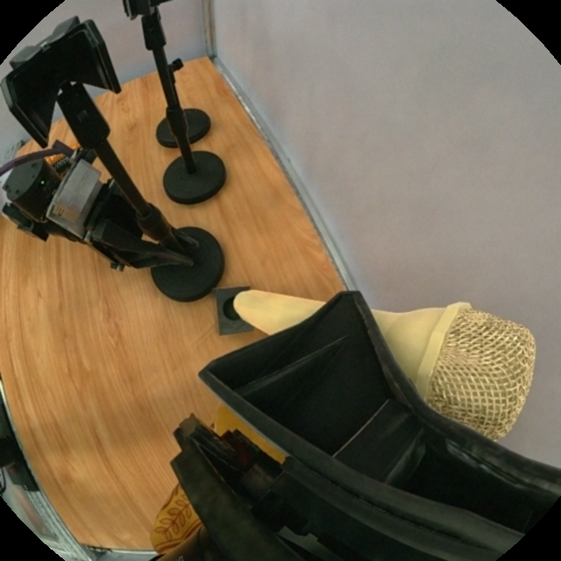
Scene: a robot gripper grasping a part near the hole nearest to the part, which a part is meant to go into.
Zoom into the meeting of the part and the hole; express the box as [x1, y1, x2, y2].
[190, 230, 290, 330]
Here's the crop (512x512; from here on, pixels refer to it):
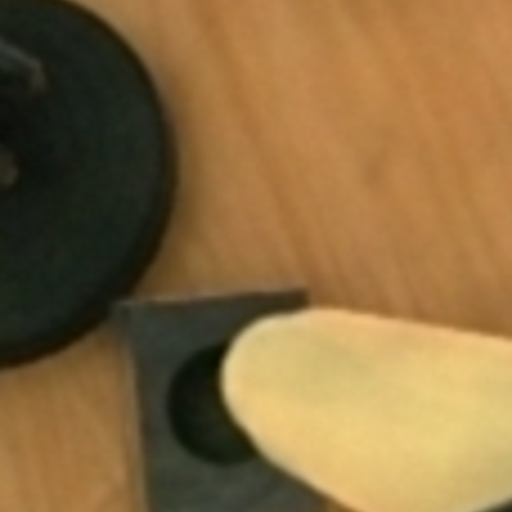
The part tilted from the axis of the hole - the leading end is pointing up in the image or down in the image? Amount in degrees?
4° up
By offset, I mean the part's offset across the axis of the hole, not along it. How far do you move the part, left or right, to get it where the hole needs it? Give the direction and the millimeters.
3.0 mm left
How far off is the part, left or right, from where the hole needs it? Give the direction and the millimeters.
3.0 mm right
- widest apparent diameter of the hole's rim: 122 px
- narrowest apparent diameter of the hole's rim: 117 px
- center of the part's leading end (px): (280, 377)
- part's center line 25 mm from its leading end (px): (329, 395)
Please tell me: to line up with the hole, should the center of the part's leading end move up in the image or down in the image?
down
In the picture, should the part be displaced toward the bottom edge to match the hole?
Yes
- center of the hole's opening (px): (226, 404)
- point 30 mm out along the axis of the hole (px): (262, 416)
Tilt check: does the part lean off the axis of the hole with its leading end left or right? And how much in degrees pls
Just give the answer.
4° left
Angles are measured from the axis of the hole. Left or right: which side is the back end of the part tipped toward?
Right
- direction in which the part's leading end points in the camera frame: [-0.49, -0.05, 0.87]
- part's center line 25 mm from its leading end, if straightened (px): (319, 385)
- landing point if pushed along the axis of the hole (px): (239, 369)
